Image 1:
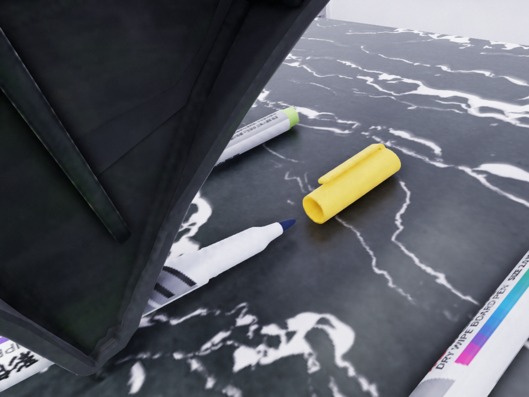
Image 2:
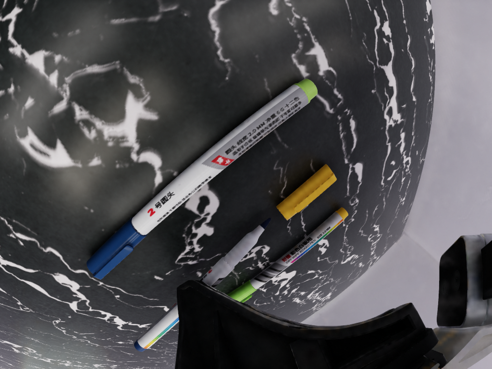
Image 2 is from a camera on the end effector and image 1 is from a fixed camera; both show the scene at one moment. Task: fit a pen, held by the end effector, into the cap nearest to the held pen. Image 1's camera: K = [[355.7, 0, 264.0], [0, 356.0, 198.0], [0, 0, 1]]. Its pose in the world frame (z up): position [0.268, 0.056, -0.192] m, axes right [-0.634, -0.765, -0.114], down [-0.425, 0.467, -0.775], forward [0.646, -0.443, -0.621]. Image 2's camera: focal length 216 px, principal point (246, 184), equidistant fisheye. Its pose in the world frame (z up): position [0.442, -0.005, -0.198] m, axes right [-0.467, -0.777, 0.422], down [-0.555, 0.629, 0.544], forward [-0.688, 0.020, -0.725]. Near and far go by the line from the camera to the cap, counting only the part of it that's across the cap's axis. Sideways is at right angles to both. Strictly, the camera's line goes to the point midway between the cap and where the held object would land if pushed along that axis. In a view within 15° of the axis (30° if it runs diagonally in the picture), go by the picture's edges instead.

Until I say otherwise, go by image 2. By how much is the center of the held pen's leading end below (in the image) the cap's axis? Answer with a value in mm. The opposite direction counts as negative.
-2
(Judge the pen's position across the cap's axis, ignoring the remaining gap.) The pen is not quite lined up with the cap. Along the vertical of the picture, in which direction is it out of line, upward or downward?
Upward
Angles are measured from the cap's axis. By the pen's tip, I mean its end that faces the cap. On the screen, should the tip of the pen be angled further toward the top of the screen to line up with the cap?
No
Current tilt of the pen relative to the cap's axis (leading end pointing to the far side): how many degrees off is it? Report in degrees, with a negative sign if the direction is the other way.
6
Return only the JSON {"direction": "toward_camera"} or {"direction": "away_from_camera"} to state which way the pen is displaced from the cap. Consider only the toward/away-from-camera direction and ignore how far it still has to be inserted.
{"direction": "toward_camera"}
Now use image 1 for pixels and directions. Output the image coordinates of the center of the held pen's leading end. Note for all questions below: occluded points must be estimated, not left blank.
(295, 220)
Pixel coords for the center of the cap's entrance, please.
(313, 210)
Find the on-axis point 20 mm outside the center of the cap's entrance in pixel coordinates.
(268, 241)
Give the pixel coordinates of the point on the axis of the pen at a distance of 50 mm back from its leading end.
(155, 288)
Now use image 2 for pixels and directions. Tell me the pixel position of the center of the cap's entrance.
(281, 213)
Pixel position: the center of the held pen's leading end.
(270, 218)
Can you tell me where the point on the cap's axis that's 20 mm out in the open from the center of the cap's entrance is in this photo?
(255, 234)
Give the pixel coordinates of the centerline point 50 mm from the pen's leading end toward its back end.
(214, 277)
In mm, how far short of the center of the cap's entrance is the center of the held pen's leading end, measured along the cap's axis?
7 mm
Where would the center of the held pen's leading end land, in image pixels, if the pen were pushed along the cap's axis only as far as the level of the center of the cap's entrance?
(279, 210)
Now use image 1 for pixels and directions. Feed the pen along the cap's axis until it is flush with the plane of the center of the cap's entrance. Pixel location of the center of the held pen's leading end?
(309, 210)
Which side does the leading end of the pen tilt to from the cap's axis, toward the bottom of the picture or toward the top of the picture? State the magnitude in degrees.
down, 7°
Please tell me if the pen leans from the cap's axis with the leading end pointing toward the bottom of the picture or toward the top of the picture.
down
